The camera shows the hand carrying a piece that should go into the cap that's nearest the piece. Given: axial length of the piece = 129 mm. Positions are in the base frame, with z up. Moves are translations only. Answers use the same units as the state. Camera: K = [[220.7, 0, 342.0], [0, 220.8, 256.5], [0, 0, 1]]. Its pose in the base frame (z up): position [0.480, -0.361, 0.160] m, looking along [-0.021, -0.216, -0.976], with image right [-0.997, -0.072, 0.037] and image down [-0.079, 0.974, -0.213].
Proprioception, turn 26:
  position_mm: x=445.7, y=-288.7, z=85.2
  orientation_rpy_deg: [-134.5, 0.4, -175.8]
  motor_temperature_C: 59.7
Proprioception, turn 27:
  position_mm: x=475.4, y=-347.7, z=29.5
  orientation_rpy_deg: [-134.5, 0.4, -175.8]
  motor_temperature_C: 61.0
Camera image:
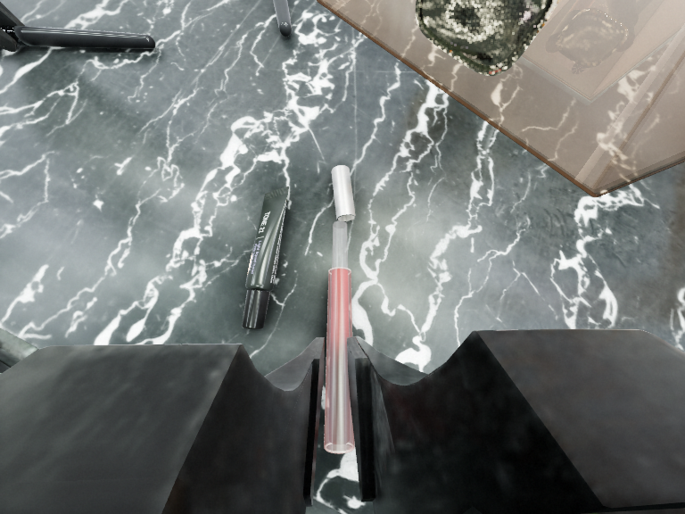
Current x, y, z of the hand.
x=475.4, y=-347.7, z=29.5
